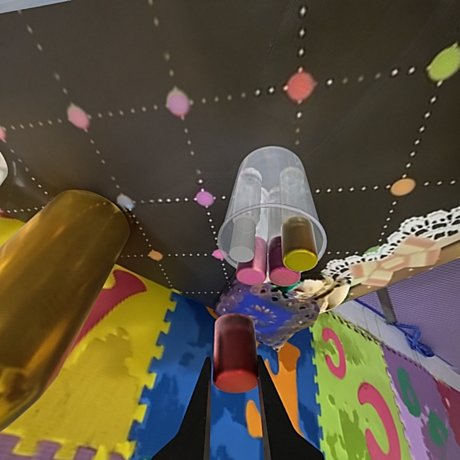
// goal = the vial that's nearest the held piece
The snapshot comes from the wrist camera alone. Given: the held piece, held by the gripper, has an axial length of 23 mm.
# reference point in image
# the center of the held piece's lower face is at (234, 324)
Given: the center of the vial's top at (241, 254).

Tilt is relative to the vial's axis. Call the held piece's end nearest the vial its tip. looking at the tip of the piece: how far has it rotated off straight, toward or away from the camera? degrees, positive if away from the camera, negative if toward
+10°
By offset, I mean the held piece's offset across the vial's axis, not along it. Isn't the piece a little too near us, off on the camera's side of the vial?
No
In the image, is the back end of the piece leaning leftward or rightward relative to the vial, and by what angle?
Rightward, 7°
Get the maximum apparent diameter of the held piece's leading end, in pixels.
39 px
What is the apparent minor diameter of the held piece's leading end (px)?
23 px
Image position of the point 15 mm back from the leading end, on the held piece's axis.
(235, 360)
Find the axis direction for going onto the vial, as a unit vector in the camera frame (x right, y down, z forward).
[0.12, -0.70, 0.70]
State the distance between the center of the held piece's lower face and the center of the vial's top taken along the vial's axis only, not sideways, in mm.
33.5 mm
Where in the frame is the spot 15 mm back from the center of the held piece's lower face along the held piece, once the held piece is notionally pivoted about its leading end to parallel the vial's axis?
(230, 362)
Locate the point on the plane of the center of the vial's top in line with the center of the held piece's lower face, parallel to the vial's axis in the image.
(241, 262)
